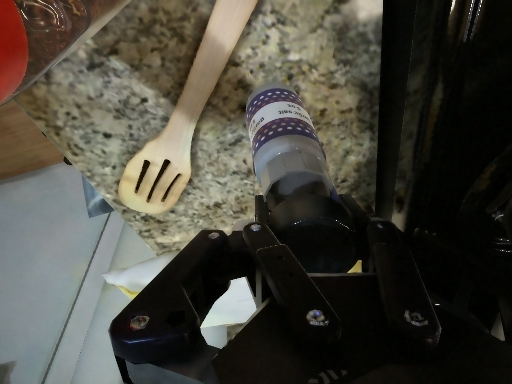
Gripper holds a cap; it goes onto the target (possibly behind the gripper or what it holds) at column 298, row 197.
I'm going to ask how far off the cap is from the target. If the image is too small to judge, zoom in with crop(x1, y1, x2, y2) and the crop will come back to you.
crop(230, 140, 380, 290)
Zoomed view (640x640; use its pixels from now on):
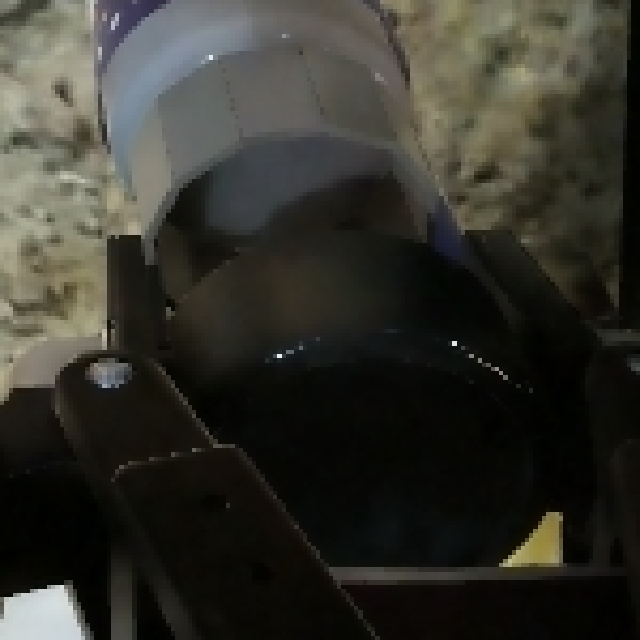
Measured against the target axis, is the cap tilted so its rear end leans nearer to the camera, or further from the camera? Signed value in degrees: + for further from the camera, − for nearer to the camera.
-11
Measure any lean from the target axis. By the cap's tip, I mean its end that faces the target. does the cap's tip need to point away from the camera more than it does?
no
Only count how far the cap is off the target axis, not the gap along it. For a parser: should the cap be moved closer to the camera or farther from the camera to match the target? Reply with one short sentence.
It should be moved closer to the camera.
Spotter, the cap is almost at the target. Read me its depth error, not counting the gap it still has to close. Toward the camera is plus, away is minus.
-10.0 mm
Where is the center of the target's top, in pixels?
(290, 243)
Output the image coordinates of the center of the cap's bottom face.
(327, 370)
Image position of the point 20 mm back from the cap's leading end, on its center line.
(358, 483)
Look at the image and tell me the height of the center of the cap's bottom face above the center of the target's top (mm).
13.8 mm
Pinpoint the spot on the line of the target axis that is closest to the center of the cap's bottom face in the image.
(312, 321)
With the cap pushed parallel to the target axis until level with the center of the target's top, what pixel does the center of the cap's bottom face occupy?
(305, 292)
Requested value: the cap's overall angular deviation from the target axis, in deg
11 deg
